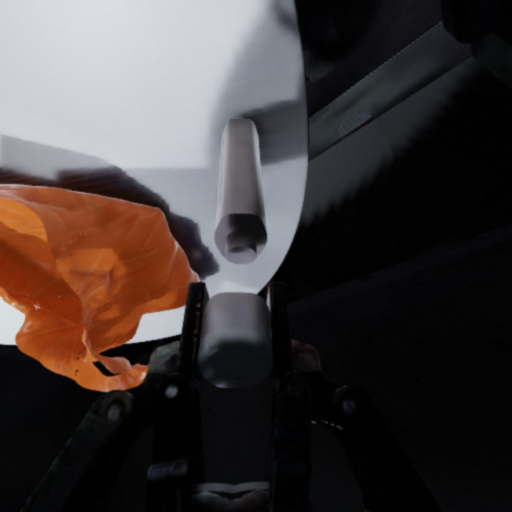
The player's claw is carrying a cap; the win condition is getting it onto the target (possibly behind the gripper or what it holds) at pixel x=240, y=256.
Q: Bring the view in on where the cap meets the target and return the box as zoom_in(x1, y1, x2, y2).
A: zoom_in(110, 170, 340, 400)
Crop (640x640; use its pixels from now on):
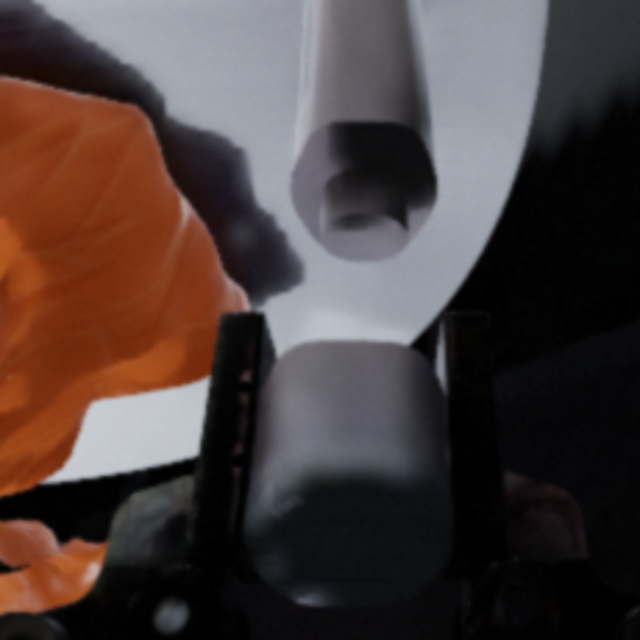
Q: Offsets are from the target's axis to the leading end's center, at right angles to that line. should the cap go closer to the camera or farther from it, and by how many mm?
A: farther from the camera, 8.7 mm
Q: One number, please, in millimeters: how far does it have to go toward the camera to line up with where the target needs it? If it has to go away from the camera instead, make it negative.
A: -8.7 mm
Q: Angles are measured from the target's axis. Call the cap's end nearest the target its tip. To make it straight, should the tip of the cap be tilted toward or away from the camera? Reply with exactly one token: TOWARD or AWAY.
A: TOWARD
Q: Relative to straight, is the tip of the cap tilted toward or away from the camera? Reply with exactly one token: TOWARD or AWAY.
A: AWAY
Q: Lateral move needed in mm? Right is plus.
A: 1.8 mm
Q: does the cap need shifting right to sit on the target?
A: yes
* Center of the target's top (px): (364, 240)
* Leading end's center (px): (353, 423)
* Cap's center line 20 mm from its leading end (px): (349, 546)
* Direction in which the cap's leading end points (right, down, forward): [-0.02, -0.71, 0.70]
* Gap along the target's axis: 42.3 mm
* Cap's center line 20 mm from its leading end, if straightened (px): (351, 553)
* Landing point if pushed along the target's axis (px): (355, 214)
